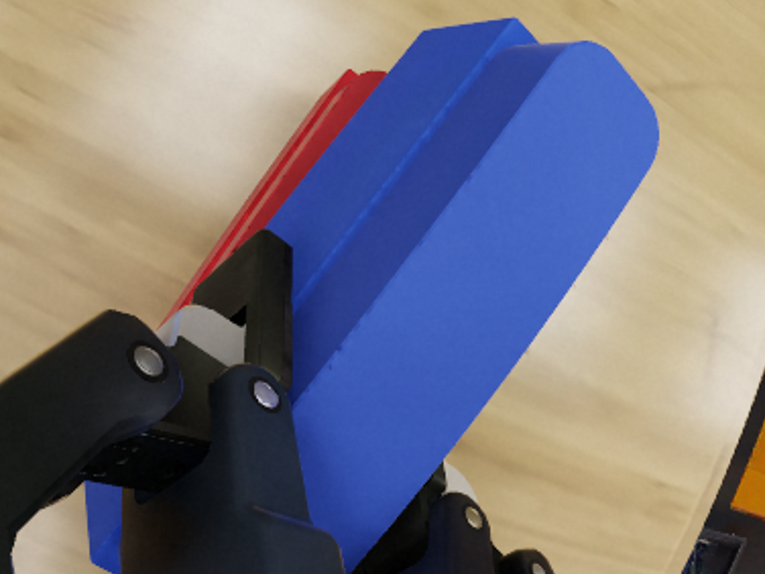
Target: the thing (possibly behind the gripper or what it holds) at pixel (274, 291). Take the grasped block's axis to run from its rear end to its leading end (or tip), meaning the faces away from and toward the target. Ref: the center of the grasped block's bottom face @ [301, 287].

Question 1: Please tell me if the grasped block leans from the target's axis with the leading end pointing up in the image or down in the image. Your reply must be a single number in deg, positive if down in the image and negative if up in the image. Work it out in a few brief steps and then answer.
Leading end at [301, 287]
50 mm back along its center line: [393, 365]
If it were straight, that would be at [356, 306]
The difference has a component of 61.9 px down in the image
At about 6.22 px/mm, that's 61.9 / 6.22 = 10.0 mm
Its rear end leans asin(10.0 / 50) = 12° that way, so its leading end points up in the image
Answer: -12
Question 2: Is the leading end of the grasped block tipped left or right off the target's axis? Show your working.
Leading end at [301, 287]
50 mm back along its center line: [393, 365]
If it were straight, that would be at [356, 306]
The difference has a component of 39.3 px right
At about 6.08 px/mm, that's 39.3 / 6.08 = 6.5 mm
Its rear end leans asin(6.5 / 50) = 7° that way, so its leading end points left
Answer: Left
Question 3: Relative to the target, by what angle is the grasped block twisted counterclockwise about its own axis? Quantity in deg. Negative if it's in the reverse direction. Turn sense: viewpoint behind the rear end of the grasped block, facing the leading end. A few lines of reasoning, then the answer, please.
Across its leading end, its midline runs from [137, 498] to [468, 73]
Matched to the target, that would run from [147, 503] to [460, 65]
So it's rolled about 3° clockwise
Answer: -3
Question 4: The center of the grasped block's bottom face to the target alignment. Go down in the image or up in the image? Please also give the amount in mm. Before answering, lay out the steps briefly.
Leading end at [301, 287], target at [274, 291]
Gap along the axis ≈ 12.7 mm
Pushed straight on, it lands at [292, 284]
Its miss has a component of 7.1 px up in the image
Scale that way ≈ 4.16 px/mm
Offset = 7.1 / 4.16 = 1.7 mm
Answer: Down, 1.7 mm
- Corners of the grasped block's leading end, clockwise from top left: [424, 27], [509, 116], [190, 527], [81, 465]
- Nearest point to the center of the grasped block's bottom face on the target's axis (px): [282, 295]
